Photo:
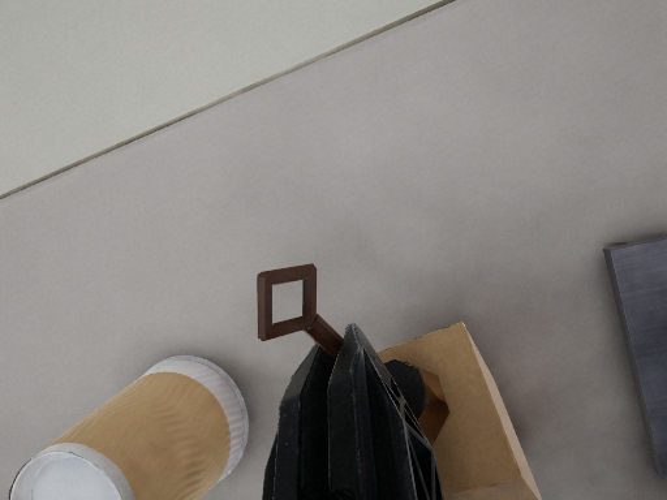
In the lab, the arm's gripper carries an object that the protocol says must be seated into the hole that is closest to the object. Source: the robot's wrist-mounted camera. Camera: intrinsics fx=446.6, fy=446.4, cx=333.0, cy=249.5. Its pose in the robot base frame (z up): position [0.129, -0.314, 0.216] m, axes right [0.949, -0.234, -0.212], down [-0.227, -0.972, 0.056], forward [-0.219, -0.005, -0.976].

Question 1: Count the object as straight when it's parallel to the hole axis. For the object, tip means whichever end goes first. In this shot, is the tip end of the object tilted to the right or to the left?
It's tilted to the right.
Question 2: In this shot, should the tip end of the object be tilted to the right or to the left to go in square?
It should be tilted to the left.
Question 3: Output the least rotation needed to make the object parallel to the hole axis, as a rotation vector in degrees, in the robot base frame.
[6, 4, -3]
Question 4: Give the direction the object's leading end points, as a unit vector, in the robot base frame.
[0.22, -0.72, -0.65]
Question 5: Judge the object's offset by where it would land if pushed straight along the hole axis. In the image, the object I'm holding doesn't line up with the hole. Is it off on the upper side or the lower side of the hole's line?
upper
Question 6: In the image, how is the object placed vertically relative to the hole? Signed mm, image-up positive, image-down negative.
+1.6 mm
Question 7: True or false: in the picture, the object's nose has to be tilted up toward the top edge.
True
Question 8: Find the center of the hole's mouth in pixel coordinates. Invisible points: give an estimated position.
(400, 407)
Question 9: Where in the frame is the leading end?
(391, 399)
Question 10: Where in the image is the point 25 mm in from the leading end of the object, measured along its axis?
(353, 363)
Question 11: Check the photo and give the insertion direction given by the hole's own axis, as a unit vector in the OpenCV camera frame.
[0.45, 0.57, 0.69]
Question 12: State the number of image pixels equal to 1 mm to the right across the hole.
2.9
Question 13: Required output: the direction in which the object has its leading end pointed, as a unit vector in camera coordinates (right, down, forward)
[0.52, 0.62, 0.59]
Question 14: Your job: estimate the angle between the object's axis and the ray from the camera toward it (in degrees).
35 degrees
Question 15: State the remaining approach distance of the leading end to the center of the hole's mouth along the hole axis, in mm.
4.1 mm
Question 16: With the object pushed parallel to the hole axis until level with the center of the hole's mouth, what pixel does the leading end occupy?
(396, 403)
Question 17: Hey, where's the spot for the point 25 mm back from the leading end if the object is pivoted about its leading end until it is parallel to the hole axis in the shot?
(360, 369)
